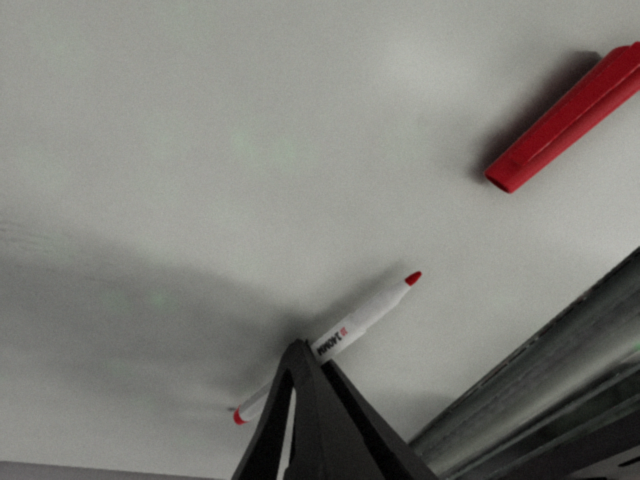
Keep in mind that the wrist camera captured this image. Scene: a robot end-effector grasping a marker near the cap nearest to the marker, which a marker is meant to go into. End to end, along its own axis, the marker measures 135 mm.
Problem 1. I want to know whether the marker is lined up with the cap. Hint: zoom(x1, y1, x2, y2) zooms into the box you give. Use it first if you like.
zoom(350, 40, 630, 320)
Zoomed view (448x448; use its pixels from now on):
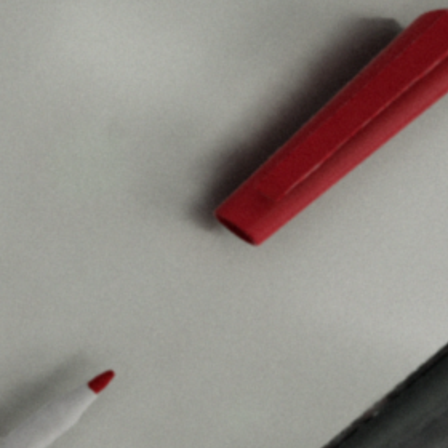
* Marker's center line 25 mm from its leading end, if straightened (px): (42, 430)
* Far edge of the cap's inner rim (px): (232, 232)
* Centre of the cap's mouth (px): (234, 229)
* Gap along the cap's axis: 38.5 mm
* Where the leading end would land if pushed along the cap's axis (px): (259, 250)
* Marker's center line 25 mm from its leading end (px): (39, 430)
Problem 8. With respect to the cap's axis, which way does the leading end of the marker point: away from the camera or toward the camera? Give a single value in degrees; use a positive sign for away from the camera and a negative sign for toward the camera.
3.6
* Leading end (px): (113, 371)
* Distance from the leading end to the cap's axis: 6.3 mm
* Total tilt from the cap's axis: 3.7 deg
